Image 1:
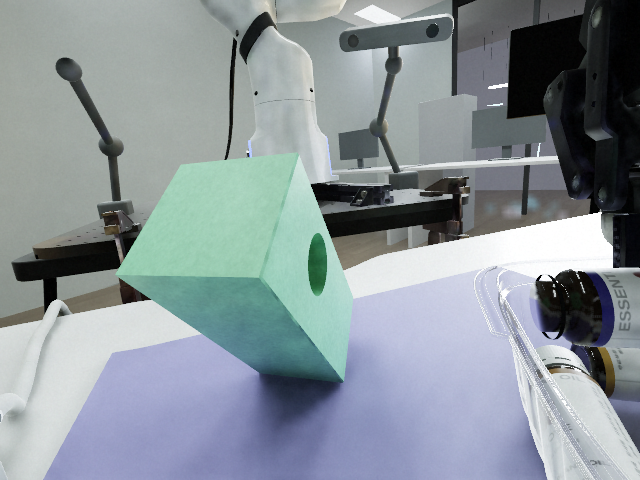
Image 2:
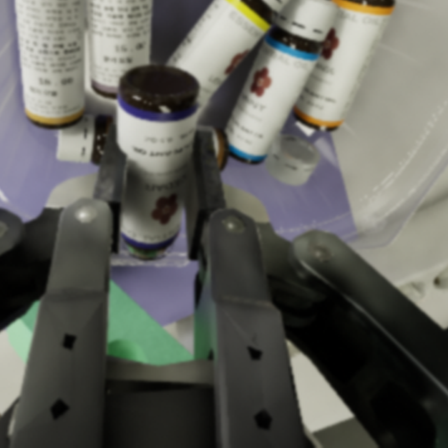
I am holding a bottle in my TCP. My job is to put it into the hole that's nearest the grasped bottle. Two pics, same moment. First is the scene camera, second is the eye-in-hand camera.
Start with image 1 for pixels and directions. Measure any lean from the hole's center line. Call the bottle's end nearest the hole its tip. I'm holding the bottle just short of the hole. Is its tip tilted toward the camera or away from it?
Toward the camera.
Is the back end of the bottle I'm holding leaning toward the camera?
No.
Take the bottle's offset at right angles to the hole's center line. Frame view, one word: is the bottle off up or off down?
down
